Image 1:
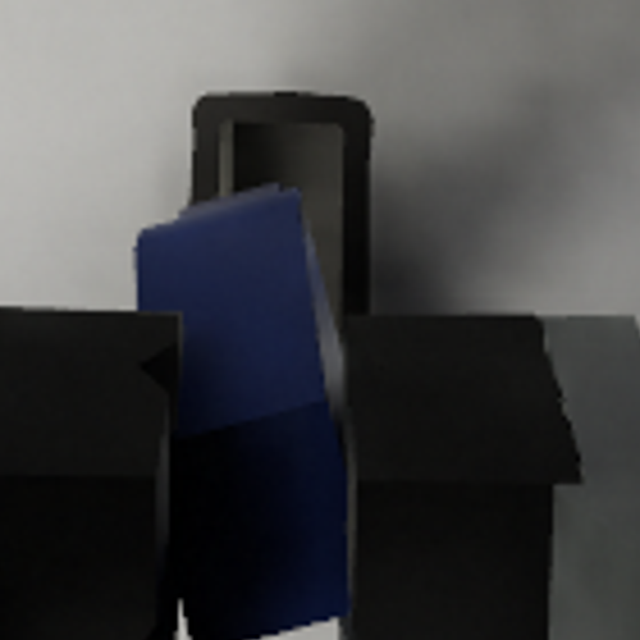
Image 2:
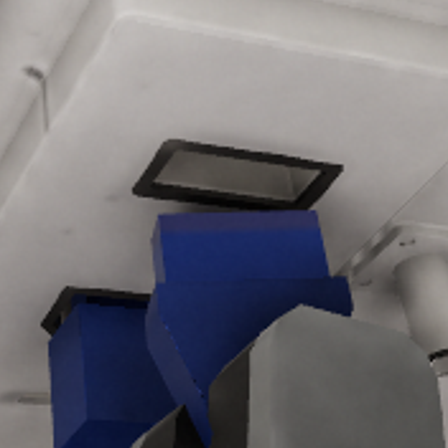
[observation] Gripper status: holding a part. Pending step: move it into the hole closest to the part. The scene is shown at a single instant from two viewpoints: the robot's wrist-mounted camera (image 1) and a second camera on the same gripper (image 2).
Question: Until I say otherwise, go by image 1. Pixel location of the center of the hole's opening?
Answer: x=278, y=276
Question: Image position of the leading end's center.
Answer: x=267, y=341
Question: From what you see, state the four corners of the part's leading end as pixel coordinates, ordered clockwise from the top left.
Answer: x=179, y=208, x=280, y=181, x=356, y=475, x=254, y=503
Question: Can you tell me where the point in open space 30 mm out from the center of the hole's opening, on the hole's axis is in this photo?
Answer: x=236, y=455
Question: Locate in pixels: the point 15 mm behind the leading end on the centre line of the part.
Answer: x=264, y=431
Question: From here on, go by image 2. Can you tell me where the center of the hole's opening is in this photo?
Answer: x=238, y=180
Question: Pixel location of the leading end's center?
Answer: x=233, y=225
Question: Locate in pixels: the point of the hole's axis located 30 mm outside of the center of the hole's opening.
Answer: x=286, y=425
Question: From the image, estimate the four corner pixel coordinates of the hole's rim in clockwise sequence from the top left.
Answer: x=176, y=149, x=328, y=171, x=295, y=208, x=148, y=188
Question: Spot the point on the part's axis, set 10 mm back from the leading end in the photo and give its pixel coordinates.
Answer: x=245, y=306
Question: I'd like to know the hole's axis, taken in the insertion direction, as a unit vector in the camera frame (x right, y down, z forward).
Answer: [-0.11, -0.72, 0.69]
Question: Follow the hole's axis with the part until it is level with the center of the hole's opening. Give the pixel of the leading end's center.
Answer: x=224, y=177
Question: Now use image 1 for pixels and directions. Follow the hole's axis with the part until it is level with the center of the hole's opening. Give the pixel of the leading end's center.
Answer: x=274, y=308
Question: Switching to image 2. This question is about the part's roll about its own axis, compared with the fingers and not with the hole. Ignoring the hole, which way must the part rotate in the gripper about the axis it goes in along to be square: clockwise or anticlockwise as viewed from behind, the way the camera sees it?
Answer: clockwise
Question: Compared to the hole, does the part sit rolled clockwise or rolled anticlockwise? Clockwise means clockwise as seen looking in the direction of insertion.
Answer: Anticlockwise
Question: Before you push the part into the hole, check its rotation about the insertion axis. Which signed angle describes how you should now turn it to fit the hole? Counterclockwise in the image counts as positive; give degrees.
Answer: -16°
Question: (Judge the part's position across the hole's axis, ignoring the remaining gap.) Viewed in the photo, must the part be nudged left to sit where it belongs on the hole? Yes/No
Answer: No
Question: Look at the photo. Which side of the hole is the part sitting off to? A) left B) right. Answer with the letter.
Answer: A
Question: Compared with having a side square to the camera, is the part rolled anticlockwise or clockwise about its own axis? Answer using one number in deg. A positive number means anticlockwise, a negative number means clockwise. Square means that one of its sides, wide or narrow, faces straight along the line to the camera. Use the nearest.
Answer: -15
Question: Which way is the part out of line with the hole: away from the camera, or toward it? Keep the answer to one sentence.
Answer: It is out of line toward the camera.
